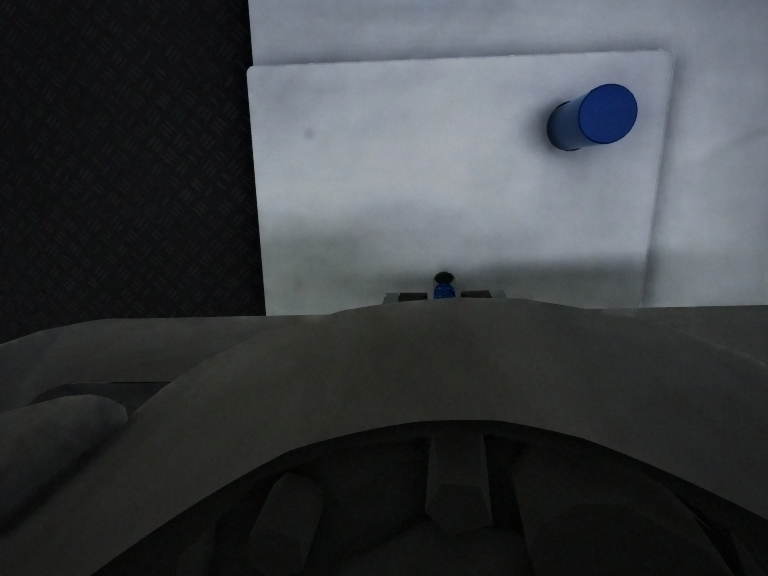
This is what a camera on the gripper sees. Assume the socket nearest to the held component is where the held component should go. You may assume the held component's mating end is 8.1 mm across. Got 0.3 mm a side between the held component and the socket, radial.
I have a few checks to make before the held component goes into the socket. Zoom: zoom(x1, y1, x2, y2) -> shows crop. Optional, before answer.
zoom(390, 230, 490, 330)
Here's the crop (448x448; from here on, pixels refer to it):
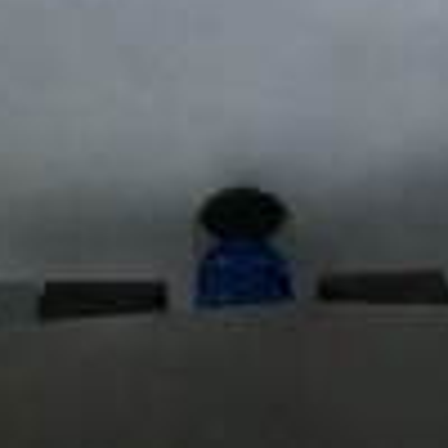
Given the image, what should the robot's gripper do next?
Swing the held component's rear end 11 degrees toward the top of the picture, pivoting on its leading end. Shift the held component 1.9 mm toward the top of the picture. Then slide it straight in.
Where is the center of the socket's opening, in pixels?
(243, 236)
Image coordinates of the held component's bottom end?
(243, 278)
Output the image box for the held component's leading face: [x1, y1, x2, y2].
[195, 235, 291, 321]
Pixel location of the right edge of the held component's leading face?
(291, 280)
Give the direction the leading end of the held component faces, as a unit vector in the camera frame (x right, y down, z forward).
[0.11, -0.43, 0.90]
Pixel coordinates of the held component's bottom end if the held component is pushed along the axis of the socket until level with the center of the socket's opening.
(242, 256)
